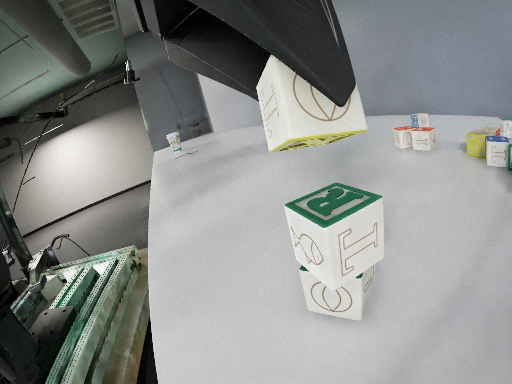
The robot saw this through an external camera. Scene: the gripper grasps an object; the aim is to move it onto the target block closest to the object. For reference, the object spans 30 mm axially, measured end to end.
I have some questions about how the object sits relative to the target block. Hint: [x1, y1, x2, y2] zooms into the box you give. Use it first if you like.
[200, 20, 470, 290]
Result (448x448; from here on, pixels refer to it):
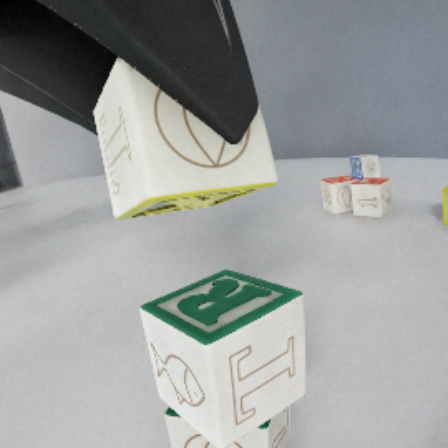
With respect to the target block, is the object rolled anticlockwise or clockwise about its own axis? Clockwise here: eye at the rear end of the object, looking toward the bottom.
clockwise
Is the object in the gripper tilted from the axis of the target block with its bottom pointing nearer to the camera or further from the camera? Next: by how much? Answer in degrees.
nearer, 16°
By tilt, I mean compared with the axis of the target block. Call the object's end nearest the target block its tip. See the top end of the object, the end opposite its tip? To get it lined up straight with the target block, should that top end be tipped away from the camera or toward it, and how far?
Toward the camera, 16 degrees.
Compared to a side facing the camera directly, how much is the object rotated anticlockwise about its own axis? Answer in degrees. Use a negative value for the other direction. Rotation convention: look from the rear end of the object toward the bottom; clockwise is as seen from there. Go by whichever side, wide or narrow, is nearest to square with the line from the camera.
25
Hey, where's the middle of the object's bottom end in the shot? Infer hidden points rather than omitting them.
(191, 203)
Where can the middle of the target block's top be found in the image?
(218, 298)
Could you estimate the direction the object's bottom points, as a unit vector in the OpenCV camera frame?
[0.19, 0.98, 0.06]
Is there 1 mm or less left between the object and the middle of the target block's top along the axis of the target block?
no
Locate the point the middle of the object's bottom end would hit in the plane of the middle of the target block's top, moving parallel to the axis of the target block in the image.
(209, 298)
